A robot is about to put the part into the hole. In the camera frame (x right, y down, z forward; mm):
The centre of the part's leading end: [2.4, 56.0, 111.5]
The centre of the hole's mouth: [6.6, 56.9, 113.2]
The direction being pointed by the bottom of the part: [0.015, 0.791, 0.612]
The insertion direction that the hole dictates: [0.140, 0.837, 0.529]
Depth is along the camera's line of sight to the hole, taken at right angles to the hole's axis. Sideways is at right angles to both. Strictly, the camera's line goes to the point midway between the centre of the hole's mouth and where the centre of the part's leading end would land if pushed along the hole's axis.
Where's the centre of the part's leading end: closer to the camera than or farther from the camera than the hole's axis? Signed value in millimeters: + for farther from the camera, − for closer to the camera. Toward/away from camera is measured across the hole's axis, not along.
0
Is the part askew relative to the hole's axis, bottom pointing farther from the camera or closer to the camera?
Farther
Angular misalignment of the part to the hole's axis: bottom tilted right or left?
Left
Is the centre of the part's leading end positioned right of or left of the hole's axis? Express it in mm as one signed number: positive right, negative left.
-4
